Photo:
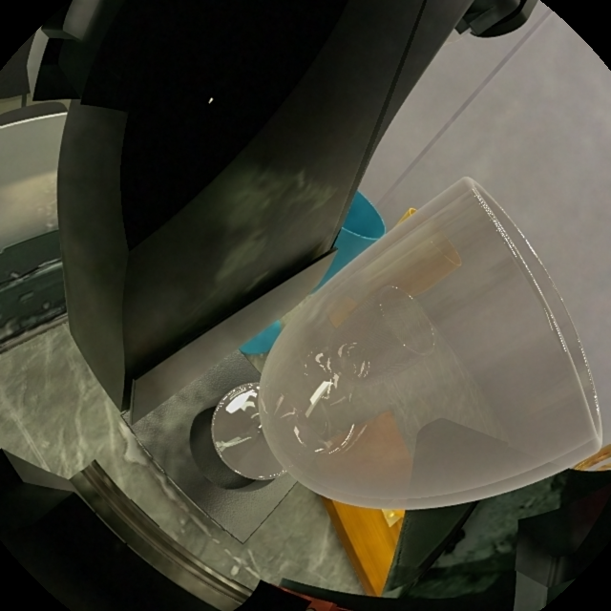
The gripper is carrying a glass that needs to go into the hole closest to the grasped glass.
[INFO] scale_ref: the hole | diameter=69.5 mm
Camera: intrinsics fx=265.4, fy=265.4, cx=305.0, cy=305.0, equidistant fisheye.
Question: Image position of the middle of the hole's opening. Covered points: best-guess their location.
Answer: [241, 442]
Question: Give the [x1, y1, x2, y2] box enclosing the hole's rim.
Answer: [189, 393, 287, 492]
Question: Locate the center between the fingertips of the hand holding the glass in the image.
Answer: [401, 350]
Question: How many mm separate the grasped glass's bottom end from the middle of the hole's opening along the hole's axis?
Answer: 6 mm
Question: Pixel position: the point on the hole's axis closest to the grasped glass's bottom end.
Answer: [243, 441]
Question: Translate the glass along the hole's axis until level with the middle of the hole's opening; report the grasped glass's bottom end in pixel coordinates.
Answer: [258, 432]
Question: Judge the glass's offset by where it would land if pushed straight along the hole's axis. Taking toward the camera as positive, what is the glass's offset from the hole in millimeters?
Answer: -15 mm
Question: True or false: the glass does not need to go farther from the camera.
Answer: True
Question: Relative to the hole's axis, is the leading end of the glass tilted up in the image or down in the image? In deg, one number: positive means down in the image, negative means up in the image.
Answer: -3
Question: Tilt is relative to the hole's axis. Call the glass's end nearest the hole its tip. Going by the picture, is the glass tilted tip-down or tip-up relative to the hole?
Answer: tip-up
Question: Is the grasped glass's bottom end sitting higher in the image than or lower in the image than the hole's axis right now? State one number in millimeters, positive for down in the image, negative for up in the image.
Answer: -2
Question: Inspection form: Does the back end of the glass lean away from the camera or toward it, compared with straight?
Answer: The back end leans 4° toward the camera.
